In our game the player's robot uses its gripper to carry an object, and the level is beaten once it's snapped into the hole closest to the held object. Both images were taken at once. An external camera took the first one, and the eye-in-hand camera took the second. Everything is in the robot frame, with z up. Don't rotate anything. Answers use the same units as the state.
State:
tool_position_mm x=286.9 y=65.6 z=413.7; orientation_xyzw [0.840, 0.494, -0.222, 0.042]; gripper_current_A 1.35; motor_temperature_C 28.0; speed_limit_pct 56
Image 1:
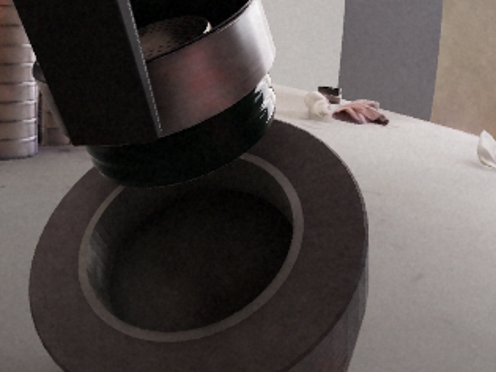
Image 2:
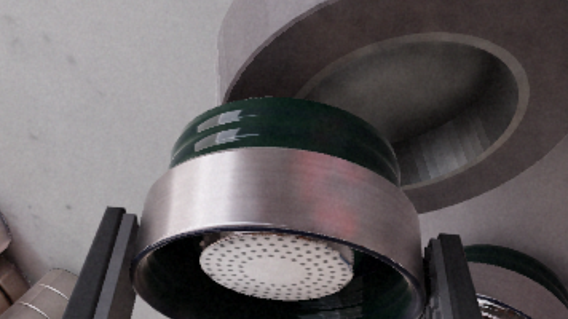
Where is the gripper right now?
x=286.9 y=65.6 z=413.7
